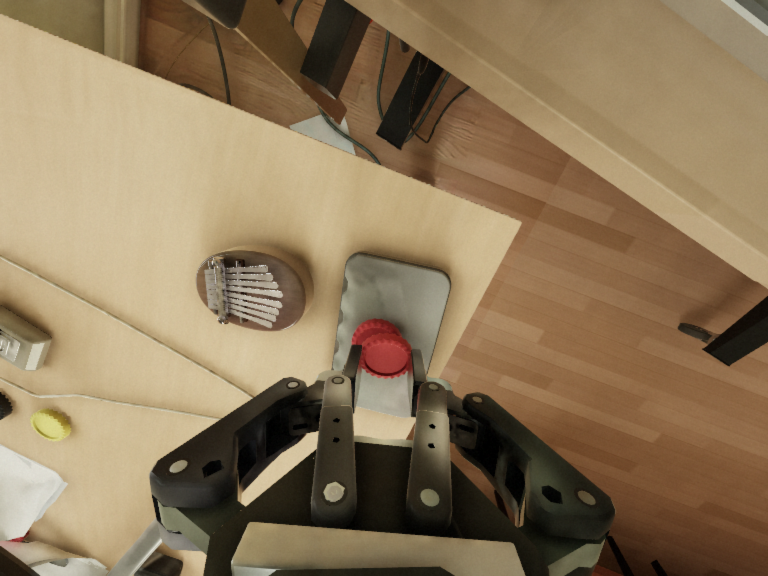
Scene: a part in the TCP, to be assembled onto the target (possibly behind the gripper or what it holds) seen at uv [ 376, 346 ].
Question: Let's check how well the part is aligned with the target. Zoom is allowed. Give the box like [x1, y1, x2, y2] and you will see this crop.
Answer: [340, 280, 450, 390]
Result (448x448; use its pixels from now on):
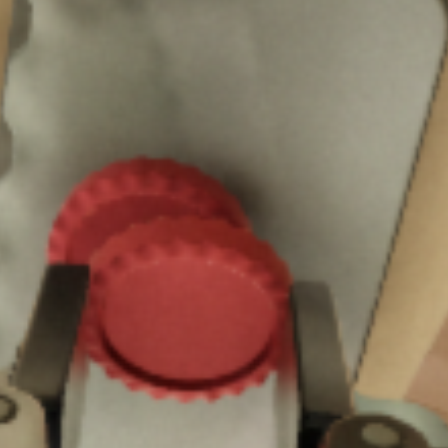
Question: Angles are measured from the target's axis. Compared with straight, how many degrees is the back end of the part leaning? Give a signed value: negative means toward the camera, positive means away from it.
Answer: +11°
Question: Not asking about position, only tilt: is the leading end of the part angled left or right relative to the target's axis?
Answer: left
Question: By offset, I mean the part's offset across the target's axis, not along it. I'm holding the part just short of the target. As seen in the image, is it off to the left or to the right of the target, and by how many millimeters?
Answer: To the right, 7 mm
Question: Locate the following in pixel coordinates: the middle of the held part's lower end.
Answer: [188, 296]
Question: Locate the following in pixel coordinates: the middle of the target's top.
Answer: [148, 269]
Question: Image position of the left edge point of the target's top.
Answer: [45, 245]
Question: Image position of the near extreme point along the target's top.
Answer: [169, 176]
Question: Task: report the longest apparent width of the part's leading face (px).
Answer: 216
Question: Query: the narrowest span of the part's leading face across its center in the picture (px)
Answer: 158
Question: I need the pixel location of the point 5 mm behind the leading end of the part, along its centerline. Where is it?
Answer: [187, 321]
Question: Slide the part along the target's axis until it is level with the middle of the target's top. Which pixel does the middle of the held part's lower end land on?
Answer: [192, 277]
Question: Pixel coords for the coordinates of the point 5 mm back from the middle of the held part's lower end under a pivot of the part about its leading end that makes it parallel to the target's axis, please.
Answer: [184, 315]
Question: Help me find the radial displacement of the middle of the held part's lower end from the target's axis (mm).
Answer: 7
